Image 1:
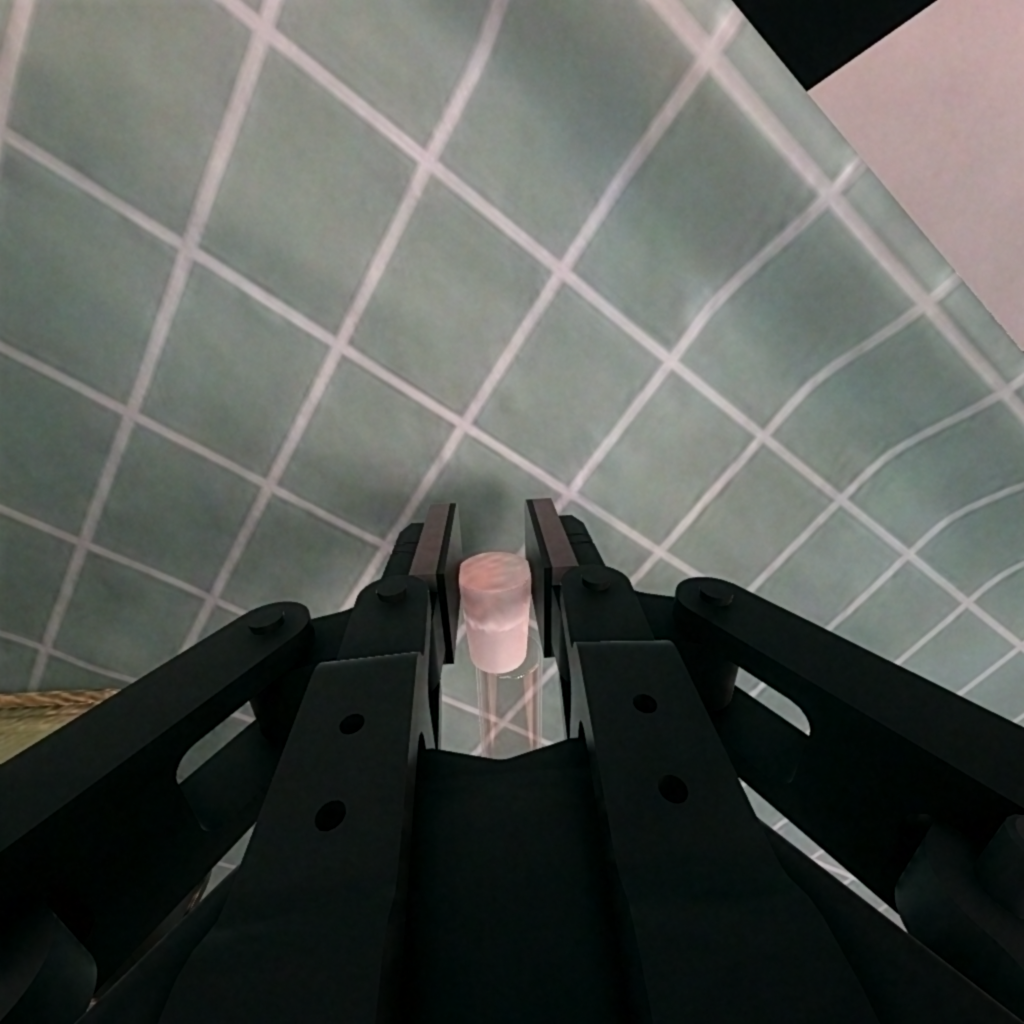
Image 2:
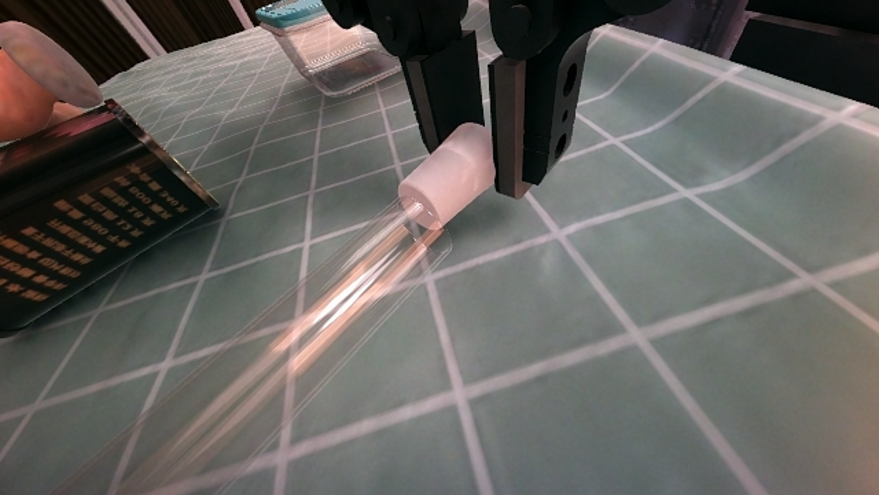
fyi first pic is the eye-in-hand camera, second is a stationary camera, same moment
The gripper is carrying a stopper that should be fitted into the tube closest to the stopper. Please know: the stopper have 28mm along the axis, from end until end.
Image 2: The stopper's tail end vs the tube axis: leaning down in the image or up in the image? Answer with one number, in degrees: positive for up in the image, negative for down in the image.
0.0
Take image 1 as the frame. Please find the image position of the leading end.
(498, 654)
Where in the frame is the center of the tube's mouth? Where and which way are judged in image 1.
(508, 652)
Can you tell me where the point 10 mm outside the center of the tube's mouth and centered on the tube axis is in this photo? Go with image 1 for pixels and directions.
(508, 624)
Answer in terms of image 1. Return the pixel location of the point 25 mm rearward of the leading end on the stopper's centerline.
(495, 579)
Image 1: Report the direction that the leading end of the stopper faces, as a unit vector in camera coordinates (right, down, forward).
[0.02, 0.91, 0.41]
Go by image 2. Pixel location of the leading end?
(418, 208)
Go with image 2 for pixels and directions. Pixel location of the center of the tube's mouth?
(423, 225)
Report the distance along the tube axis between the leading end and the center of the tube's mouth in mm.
2.3 mm
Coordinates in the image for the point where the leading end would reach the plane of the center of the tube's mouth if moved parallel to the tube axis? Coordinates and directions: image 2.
(412, 213)
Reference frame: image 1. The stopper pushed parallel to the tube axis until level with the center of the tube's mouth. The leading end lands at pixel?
(498, 660)
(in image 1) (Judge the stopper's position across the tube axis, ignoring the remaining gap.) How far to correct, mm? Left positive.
-3.1 mm
